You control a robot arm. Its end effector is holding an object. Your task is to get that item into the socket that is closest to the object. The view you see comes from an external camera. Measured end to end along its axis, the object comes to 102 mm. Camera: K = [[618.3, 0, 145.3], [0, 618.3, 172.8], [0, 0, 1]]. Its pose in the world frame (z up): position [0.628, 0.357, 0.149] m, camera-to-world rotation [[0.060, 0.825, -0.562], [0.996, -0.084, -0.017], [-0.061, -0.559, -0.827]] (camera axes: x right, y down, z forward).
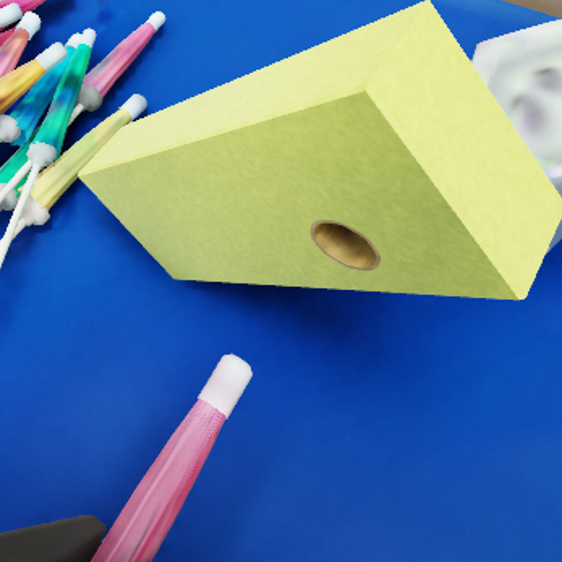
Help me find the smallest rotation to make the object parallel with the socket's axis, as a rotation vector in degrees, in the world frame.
[-4, -4, -2]

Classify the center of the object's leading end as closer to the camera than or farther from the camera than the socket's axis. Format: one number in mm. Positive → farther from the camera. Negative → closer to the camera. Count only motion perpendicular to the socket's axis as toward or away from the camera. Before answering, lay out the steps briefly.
Leading end at (241, 359), socket at (344, 245)
Gap along the axis ≈ 24.2 mm
Pushed straight in, it lands at (318, 243)
Its miss has a component of 11.9 px farther from the camera
Scale that way ≈ 3.01 px/mm
Offset = 11.9 / 3.01 = 4.0 mm
Answer: 4.0

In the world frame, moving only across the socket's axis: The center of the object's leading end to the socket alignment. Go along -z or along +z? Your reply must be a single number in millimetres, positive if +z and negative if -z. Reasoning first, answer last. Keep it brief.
Move right ≈ 3.6 mm, along [0.64, 0.76, -0.09]
Move farther from the camera ≈ -3.9 mm, along [-0.06, -0.07, -1.00]
z: 3.6 × -0.09 + -3.9 × -1.0 = 3.6 mm
Answer: 3.6

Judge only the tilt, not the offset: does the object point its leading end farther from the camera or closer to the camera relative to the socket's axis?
closer

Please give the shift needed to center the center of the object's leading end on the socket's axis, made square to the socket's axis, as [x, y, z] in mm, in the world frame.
[2.6, 3.0, 3.6]

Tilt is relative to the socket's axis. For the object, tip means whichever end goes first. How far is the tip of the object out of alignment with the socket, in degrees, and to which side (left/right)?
3 degrees, left

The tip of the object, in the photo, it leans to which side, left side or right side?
left
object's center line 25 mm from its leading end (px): (148, 515)
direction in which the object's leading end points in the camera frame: [0.56, -0.75, 0.34]
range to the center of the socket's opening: 10.5 cm
